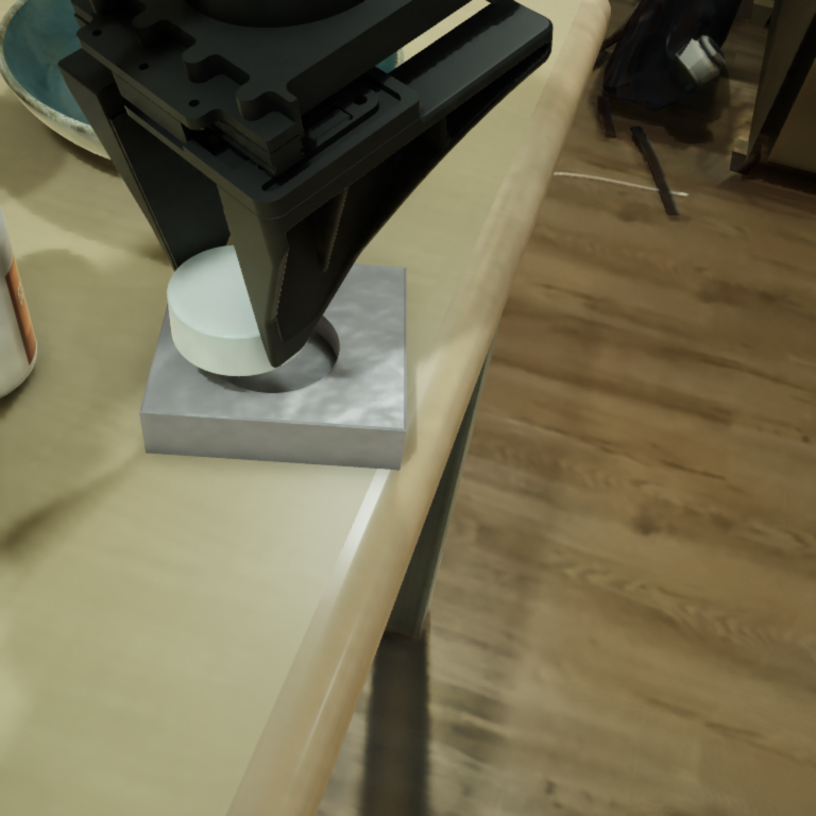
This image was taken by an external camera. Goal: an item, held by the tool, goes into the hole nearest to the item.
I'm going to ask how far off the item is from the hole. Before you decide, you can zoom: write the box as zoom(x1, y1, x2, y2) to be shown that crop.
zoom(40, 210, 440, 610)
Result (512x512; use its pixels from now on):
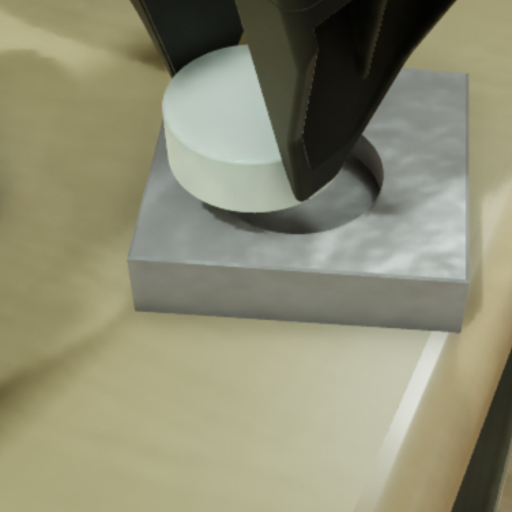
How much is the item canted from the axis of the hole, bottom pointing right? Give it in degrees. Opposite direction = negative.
1
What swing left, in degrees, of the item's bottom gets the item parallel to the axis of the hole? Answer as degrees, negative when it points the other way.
1
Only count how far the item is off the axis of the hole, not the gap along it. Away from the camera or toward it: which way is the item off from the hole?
toward
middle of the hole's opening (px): x=297, y=170
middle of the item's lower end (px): x=257, y=150
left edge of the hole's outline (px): x=209, y=171
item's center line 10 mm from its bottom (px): x=255, y=121
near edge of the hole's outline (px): x=299, y=234
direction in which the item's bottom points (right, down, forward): [-0.09, 0.66, 0.74]
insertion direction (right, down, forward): [-0.11, 0.67, 0.74]
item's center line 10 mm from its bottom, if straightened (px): x=256, y=120
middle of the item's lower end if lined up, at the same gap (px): x=297, y=128
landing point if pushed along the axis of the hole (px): x=258, y=193
